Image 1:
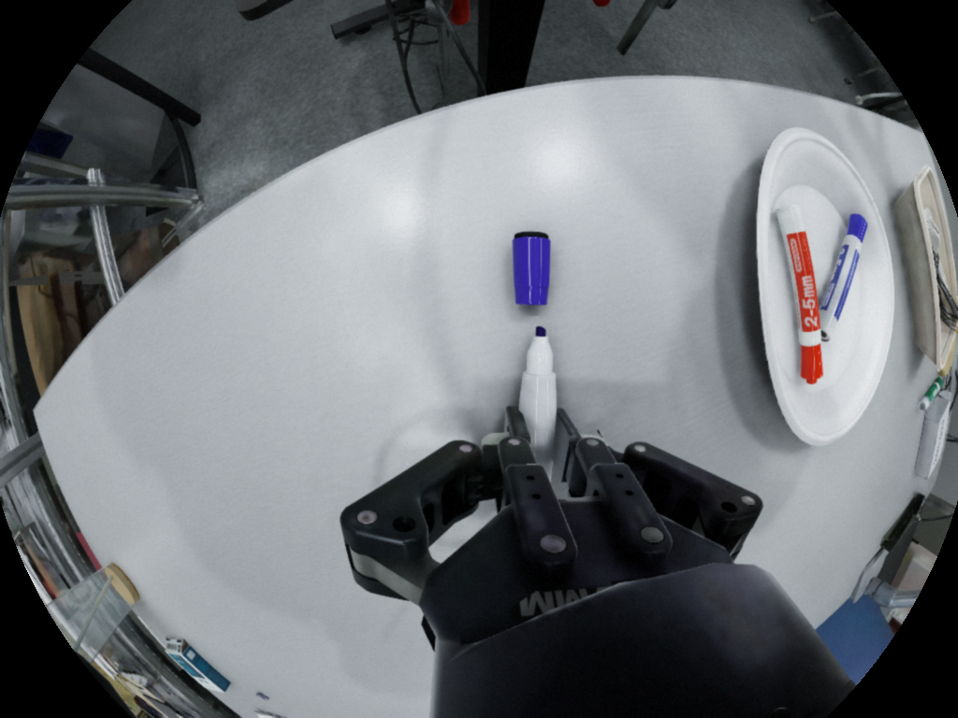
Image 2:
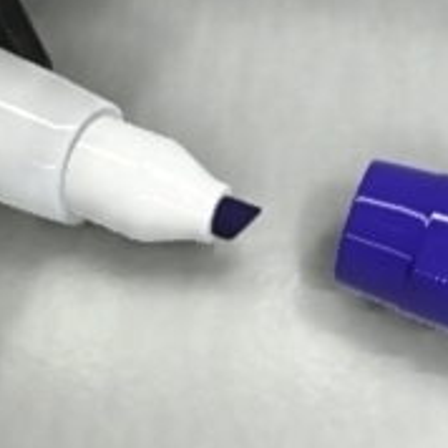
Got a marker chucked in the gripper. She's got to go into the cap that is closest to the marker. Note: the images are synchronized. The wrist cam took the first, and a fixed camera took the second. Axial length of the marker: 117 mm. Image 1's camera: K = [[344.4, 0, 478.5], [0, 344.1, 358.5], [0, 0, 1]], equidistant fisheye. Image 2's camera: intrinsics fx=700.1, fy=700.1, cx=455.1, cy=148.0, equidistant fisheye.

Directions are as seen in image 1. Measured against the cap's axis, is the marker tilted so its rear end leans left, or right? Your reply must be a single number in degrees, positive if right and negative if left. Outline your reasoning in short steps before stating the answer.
Leading end at (540, 326)
50 mm back along its center line: (535, 430)
If it were straight, that would be at (535, 430)
The difference has a component of 0.6 px left
At about 2.07 px/mm, that's 0.6 / 2.07 = 0.3 mm
Its rear end leans asin(0.3 / 50) = 0° that way
So: 0
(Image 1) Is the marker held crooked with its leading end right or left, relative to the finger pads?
Left
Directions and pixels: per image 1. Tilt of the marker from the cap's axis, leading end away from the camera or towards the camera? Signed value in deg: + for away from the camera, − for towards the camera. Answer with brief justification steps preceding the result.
Leading end at (540, 326)
50 mm back along its center line: (535, 430)
If it were straight, that would be at (535, 430)
The difference has a component of 0.4 px towards the camera
At about 0.7 px/mm, that's 0.4 / 0.7 = 0.6 mm
Its rear end leans asin(0.6 / 50) = 1° that way, so its leading end points away from the camera
So: 1
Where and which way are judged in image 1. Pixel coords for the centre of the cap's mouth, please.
(531, 304)
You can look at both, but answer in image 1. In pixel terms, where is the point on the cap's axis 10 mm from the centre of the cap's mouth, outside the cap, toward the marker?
(530, 326)
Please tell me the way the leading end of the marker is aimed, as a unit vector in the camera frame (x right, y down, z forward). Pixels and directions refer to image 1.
[0.02, -0.99, -0.14]
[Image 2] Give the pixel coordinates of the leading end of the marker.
(259, 221)
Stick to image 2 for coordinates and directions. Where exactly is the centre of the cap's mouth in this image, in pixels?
(354, 220)
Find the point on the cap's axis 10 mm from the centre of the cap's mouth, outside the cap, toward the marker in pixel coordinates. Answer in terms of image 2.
(271, 192)
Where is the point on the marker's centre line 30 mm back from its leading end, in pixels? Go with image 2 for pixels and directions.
(39, 135)
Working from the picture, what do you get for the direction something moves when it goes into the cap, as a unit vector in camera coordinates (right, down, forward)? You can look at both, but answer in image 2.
[0.95, 0.31, 0.00]
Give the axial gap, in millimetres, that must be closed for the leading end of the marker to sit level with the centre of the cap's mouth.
9.7 mm
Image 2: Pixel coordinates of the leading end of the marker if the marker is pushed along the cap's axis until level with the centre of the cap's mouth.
(341, 250)
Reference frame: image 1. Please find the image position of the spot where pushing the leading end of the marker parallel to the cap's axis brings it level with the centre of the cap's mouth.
(540, 304)
